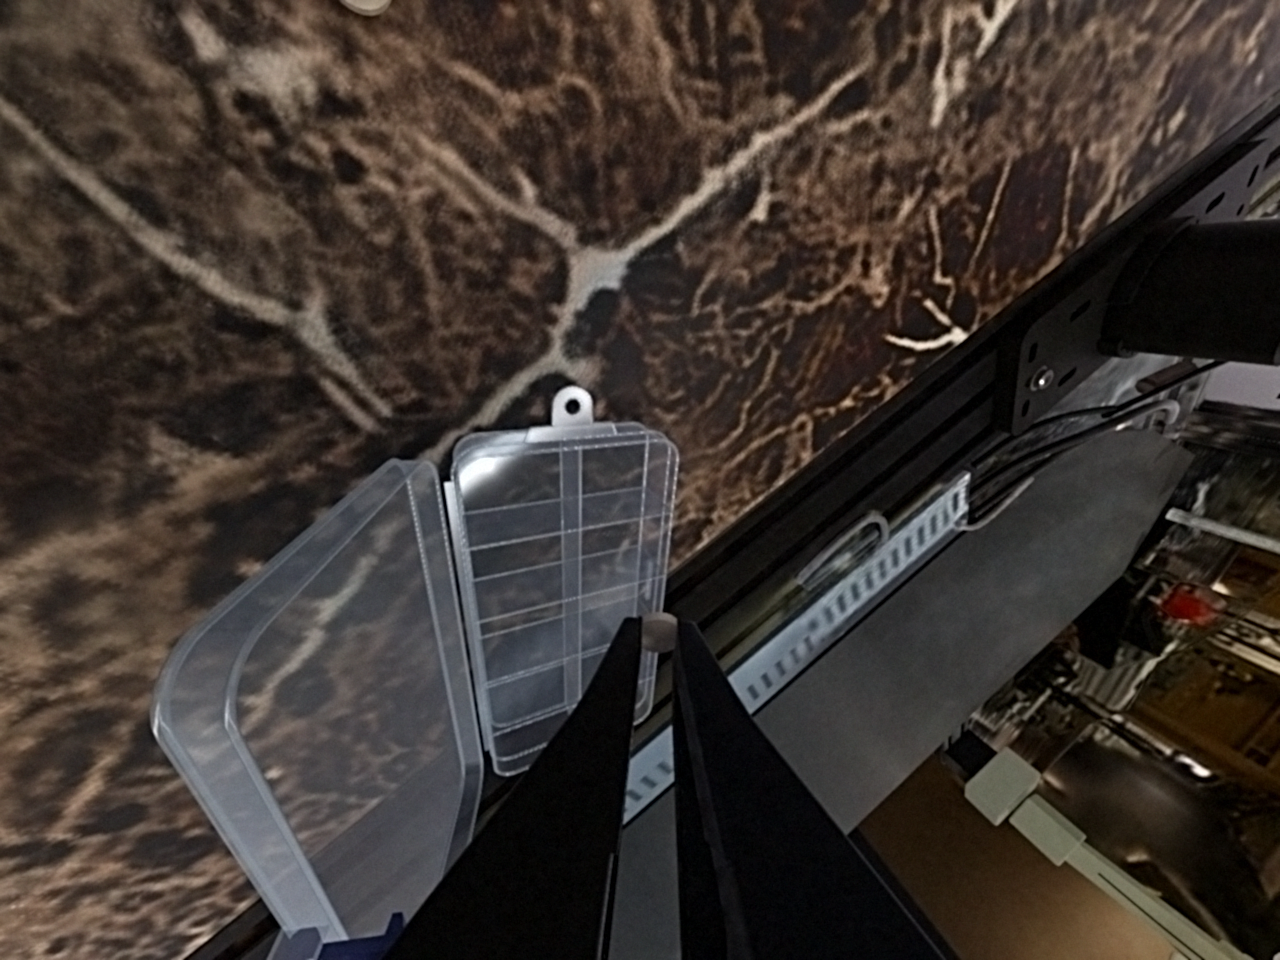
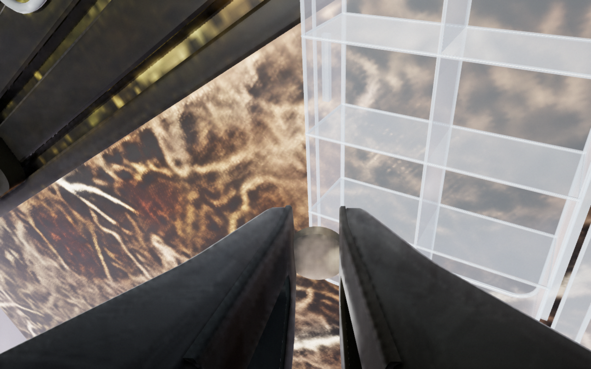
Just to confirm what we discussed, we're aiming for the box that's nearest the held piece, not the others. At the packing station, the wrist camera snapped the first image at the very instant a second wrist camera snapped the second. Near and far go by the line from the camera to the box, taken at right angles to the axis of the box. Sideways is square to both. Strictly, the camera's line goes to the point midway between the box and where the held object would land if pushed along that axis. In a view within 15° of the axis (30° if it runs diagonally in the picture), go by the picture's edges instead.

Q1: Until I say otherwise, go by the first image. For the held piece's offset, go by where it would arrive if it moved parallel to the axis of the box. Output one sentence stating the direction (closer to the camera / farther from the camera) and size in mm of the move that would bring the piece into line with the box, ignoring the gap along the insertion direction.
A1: Move it 19.8 mm farther from the camera.
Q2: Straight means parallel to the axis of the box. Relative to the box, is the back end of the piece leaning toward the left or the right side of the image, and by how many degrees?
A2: Toward the left side, 24 degrees
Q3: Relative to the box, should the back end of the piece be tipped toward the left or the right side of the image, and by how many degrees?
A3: Toward the right side, 24 degrees
